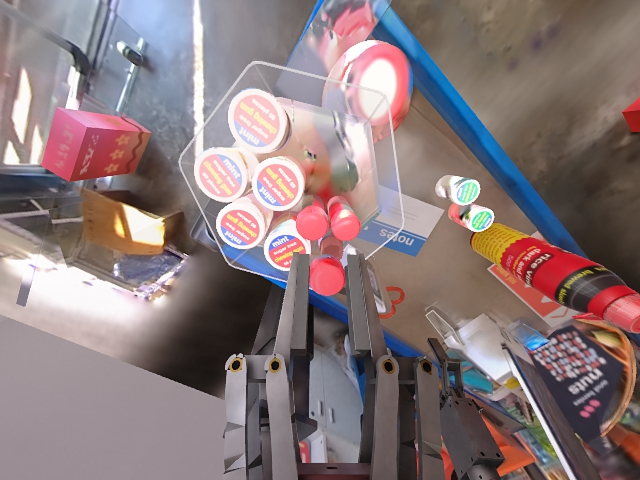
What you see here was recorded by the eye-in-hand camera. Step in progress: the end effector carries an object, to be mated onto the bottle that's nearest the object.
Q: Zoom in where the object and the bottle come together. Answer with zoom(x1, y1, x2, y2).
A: zoom(270, 210, 370, 310)
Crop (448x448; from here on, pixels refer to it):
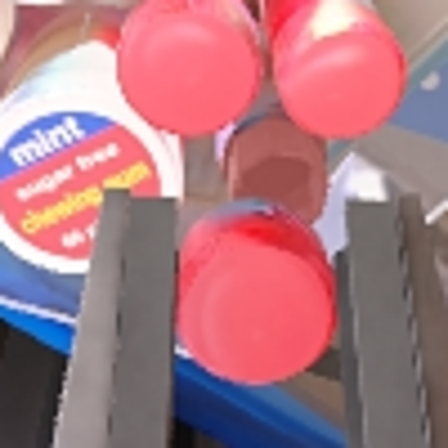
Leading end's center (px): (252, 270)
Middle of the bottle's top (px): (280, 193)
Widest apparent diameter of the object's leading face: 152 px
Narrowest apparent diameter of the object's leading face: 141 px
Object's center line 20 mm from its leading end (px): (257, 316)
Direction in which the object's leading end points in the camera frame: [-0.01, -0.24, 0.97]
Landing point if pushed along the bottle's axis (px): (242, 173)
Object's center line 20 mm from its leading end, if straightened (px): (258, 335)
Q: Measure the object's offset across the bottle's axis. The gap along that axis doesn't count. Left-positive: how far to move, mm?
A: -8.1 mm
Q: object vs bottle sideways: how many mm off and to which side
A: 8.1 mm, left
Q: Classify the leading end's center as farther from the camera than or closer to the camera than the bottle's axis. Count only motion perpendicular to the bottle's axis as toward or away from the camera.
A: Closer
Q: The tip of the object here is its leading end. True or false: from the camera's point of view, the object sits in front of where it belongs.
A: True
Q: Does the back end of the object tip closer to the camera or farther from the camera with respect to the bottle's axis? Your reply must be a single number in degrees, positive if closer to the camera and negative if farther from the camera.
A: 10
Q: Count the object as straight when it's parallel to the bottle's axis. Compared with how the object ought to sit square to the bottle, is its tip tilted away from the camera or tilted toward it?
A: Away from the camera
